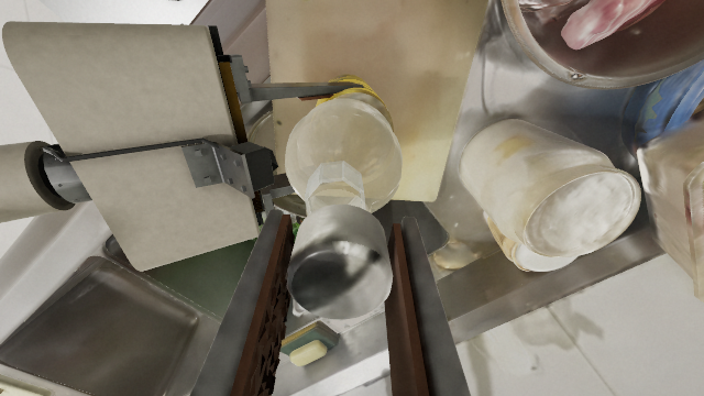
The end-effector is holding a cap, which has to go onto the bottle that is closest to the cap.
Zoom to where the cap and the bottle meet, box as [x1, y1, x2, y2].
[230, 110, 430, 310]
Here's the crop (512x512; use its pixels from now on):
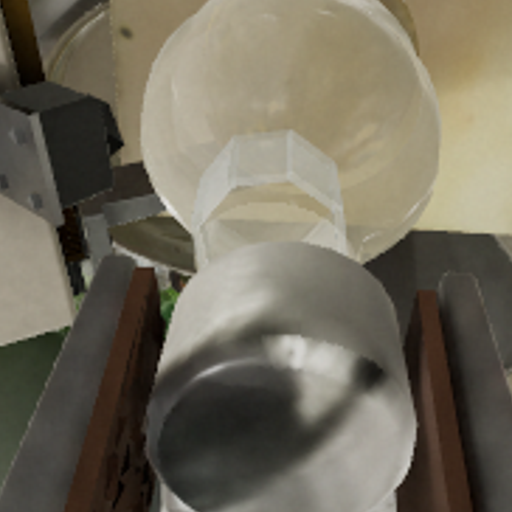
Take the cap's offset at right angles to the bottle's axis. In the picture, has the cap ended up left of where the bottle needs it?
No
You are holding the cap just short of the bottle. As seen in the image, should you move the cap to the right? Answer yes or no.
No
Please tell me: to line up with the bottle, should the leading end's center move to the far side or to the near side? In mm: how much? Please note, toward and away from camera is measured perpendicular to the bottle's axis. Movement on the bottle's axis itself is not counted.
3 mm to the near side
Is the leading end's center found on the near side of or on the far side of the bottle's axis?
far side
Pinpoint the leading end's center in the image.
(285, 337)
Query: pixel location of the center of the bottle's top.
(269, 243)
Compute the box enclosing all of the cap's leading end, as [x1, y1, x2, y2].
[170, 240, 398, 419]
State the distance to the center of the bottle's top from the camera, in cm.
10.4 cm
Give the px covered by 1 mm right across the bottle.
6.6
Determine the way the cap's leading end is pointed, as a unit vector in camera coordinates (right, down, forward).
[-0.01, -0.50, 0.87]
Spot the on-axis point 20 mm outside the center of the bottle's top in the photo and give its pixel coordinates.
(266, 326)
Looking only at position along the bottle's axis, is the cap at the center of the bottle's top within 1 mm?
no
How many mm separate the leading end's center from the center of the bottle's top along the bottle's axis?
18 mm
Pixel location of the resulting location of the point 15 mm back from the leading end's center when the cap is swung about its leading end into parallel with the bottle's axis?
(284, 423)
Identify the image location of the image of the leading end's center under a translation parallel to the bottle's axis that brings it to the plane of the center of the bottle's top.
(285, 262)
